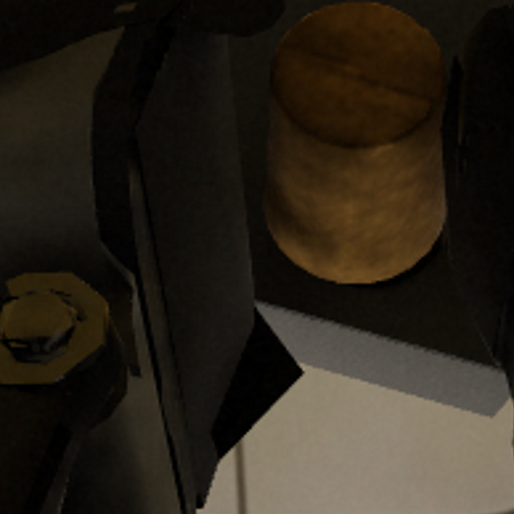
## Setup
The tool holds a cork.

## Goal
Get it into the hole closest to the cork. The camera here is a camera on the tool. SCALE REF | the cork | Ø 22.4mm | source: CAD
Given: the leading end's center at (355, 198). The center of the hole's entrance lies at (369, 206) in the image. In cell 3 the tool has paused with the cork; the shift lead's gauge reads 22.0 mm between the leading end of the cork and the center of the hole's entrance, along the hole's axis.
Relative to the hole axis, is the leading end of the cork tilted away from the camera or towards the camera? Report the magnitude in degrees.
7 deg towards
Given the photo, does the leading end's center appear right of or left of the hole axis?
left
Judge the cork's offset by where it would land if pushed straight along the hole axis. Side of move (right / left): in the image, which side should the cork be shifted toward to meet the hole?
Right
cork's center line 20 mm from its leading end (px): (357, 120)
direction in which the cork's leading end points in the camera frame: [-0.02, 0.52, 0.85]
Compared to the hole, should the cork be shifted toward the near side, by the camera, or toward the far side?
Toward the far side, 5.9 mm.
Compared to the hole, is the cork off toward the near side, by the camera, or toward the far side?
Toward the near side, 5.9 mm.
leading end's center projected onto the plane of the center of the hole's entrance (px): (353, 246)
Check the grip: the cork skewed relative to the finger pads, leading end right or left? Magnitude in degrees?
1 deg left
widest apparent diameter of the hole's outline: 166 px
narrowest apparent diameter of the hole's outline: 159 px
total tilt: 7 deg
